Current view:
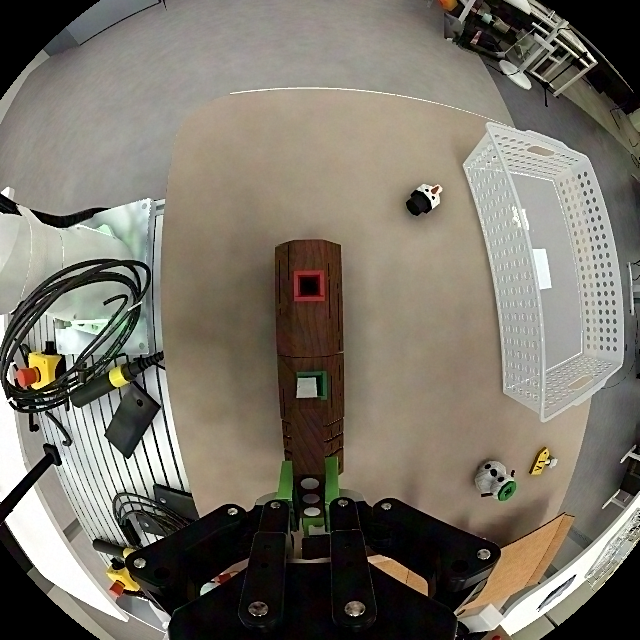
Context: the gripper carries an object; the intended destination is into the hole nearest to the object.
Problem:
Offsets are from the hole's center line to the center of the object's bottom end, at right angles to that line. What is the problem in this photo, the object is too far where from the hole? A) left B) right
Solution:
A
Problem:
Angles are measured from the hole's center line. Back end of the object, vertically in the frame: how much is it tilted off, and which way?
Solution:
13°, down
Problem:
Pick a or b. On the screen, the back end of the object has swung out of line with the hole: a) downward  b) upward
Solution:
a
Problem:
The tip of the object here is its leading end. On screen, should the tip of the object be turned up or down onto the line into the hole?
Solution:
down
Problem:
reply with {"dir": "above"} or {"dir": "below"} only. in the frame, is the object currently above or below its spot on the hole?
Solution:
{"dir": "above"}
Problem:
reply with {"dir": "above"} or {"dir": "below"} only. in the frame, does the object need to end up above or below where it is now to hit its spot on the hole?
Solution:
{"dir": "below"}
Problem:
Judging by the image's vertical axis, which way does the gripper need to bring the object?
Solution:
Down
